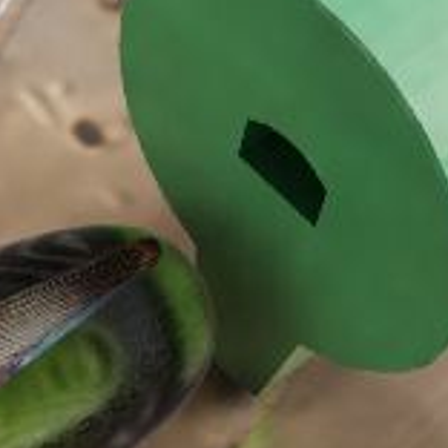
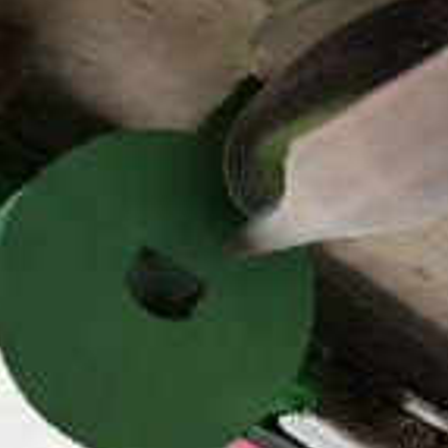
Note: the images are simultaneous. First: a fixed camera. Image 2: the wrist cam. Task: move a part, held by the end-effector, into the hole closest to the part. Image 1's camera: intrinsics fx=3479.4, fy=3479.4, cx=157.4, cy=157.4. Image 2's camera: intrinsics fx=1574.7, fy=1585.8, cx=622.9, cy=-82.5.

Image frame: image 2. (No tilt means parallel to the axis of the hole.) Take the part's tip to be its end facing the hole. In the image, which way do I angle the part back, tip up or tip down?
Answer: Tip down
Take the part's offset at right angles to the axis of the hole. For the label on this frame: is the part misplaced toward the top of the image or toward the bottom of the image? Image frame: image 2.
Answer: Top
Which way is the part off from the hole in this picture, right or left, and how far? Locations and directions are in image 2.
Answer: Right, 3.9 mm
